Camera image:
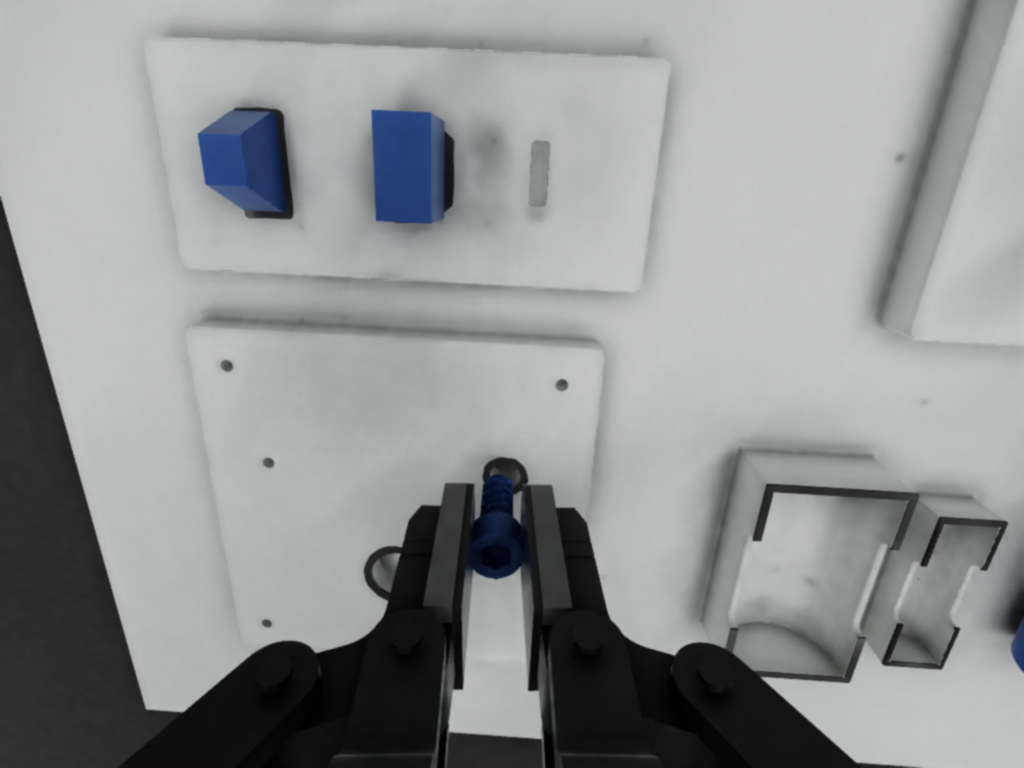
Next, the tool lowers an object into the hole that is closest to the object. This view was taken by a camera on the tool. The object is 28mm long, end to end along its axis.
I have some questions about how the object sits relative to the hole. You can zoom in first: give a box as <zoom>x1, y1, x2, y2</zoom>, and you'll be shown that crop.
<zoom>410, 440, 580, 610</zoom>
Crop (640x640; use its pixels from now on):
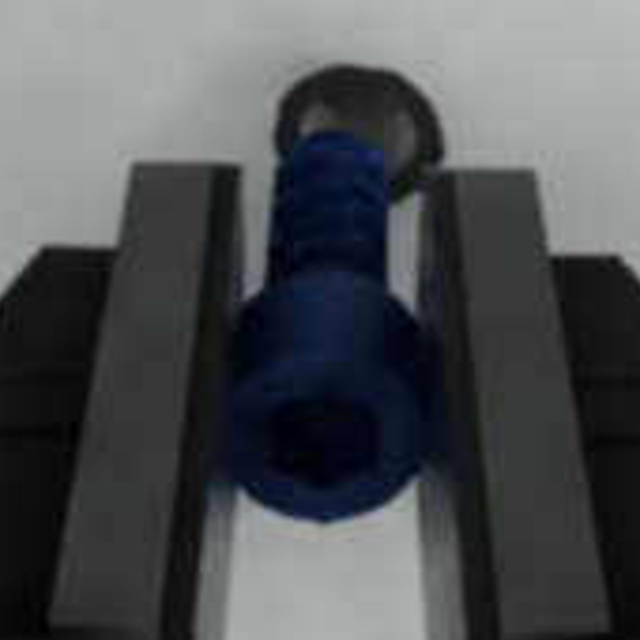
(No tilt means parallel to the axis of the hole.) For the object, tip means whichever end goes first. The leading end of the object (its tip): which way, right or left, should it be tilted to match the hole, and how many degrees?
Right, 4°
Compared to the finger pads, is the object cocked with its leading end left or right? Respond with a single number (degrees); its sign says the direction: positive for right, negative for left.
0
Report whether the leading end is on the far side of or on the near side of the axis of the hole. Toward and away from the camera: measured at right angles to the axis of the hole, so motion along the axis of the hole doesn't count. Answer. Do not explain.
Near side
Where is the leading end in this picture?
(330, 174)
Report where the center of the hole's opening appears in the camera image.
(357, 139)
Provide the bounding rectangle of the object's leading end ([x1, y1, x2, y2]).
[273, 124, 388, 222]
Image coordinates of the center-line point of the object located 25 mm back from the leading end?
(327, 403)
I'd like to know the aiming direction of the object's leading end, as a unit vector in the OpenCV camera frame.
[-0.02, -0.38, 0.93]
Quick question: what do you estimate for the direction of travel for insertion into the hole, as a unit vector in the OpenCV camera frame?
[0.04, -0.36, 0.93]
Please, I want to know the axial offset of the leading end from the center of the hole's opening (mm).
8 mm
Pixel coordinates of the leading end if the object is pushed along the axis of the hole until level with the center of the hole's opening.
(337, 119)
